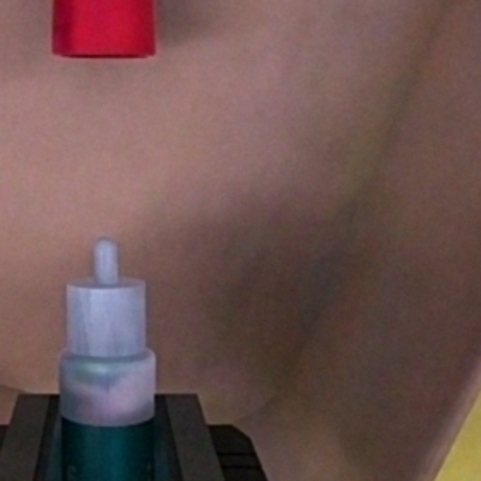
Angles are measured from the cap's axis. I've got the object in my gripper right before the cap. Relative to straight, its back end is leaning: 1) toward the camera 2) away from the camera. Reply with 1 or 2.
1
